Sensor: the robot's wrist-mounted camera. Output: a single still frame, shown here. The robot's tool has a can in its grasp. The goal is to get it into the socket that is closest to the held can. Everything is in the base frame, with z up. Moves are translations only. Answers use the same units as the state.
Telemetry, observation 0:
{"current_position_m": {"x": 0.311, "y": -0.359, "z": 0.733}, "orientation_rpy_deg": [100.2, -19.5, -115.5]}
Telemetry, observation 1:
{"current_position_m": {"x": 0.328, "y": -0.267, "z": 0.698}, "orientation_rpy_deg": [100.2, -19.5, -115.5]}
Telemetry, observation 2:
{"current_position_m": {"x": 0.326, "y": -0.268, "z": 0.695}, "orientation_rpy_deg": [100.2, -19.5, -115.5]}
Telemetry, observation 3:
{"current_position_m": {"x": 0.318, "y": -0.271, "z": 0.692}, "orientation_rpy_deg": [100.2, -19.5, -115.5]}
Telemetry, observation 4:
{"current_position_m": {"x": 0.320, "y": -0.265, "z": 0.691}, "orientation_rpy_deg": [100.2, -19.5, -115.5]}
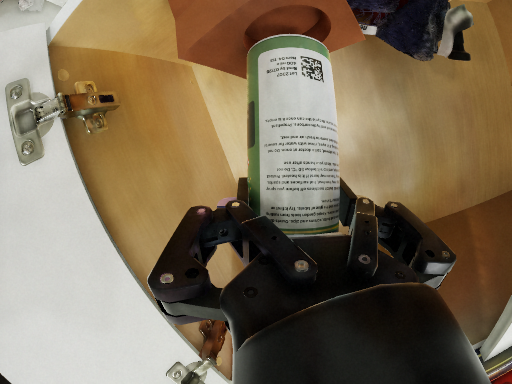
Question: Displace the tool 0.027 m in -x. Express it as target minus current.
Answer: {"x": -0.027, "y": 0.000, "z": 0.000}
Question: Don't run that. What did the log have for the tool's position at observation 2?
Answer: {"x": 0.326, "y": -0.268, "z": 0.695}
